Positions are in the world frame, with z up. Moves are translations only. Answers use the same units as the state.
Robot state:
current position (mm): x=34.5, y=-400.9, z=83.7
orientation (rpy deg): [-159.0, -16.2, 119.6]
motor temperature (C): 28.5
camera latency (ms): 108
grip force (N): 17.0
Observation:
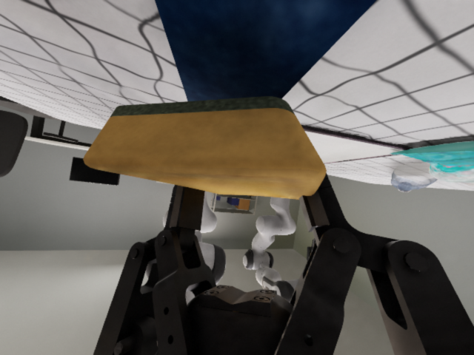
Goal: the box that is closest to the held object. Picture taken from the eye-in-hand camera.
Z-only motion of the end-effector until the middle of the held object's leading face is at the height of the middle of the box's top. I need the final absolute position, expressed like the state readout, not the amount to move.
x=34.5, y=-400.9, z=57.2
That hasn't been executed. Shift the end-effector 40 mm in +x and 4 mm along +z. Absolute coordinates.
x=74.5, y=-400.9, z=87.7
